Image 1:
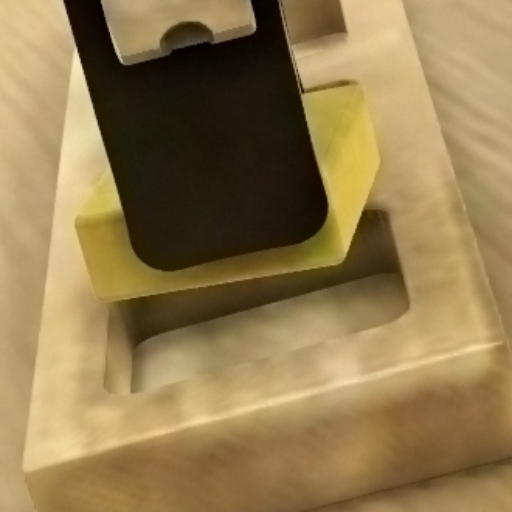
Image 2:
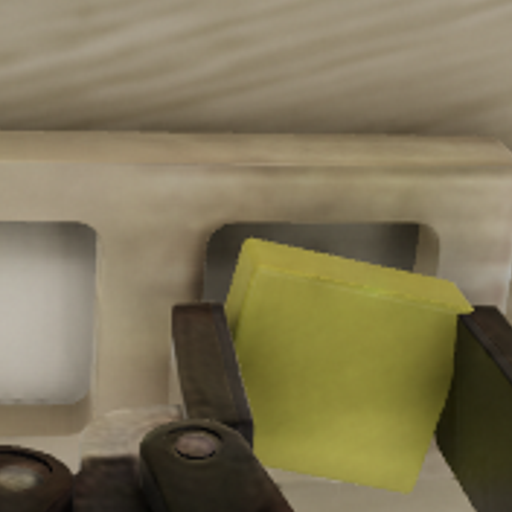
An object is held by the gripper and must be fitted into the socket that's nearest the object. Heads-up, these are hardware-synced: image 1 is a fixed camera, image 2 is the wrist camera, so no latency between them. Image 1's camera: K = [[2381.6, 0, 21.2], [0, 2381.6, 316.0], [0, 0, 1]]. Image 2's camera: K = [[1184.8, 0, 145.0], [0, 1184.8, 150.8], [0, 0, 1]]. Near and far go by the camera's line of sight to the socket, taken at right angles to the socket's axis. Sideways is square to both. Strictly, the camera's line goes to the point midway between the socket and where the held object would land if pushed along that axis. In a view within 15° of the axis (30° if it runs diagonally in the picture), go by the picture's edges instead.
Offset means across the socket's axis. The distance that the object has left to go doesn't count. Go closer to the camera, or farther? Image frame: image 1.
Closer.
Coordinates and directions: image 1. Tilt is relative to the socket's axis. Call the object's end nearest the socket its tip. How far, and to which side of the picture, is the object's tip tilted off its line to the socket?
2° to the left
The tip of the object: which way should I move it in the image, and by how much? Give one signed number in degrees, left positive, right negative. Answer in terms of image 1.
-2°
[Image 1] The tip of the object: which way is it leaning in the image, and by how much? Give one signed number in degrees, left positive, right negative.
2°
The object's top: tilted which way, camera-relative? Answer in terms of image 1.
Away from the camera.
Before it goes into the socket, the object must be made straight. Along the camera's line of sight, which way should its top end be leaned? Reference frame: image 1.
Toward the camera
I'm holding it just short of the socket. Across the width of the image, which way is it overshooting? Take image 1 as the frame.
To the right.
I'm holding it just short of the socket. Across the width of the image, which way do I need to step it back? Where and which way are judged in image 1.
To the left.
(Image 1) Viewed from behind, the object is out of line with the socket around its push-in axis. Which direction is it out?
Clockwise
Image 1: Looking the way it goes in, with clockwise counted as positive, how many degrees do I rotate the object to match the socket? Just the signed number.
-11
